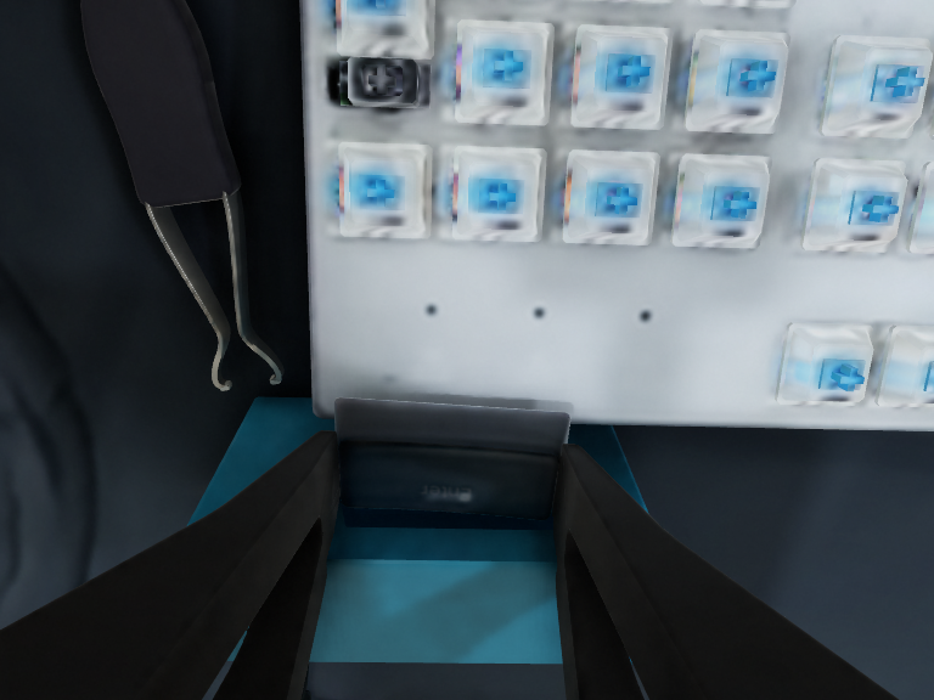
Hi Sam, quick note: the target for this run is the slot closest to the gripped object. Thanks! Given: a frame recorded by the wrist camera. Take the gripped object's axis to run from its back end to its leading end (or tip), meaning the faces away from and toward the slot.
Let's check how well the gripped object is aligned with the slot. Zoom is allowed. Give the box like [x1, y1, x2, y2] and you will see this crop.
[230, 250, 650, 670]
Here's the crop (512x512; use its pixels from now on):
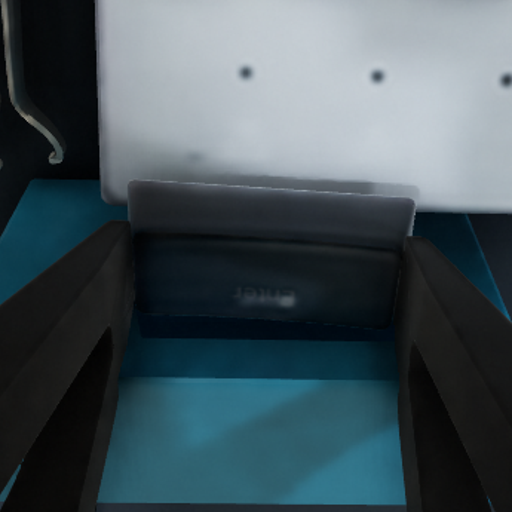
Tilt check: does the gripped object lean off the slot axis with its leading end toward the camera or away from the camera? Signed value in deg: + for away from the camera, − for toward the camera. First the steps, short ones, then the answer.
Leading end at (264, 308)
10 mm back along its center line: (267, 253)
If it were straight, that would be at (266, 252)
The difference has a component of 0.7 px toward the camera
At about 4.01 px/mm, that's 0.7 / 4.01 = 0.2 mm
Its back end leans asin(0.2 / 10) = 1° that way, so its leading end points away from the camera
So: 1
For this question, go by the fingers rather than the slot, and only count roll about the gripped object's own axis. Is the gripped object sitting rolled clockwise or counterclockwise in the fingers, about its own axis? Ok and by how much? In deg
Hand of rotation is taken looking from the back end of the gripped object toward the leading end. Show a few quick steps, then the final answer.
Across its leading end, its midline runs from (126, 299) to (403, 318)
Square in the fingers, that would run from (125, 301) to (402, 316)
So it's rolled about 1° clockwise
So: 1 deg clockwise
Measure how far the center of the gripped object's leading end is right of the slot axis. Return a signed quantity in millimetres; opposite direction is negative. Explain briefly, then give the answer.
Leading end at (264, 308), slot at (274, 315)
Gap along the axis ≈ 1.0 mm
Pushed straight in, it lands at (264, 314)
Its miss has a component of 10.3 px left
Scale that way ≈ 6.7 px/mm
Offset = 10.3 / 6.7 = 1.5 mm
So: -1.5
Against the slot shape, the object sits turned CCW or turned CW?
CW
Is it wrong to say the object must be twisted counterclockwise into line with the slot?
No
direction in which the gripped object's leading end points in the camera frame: [-0.06, 0.89, 0.44]
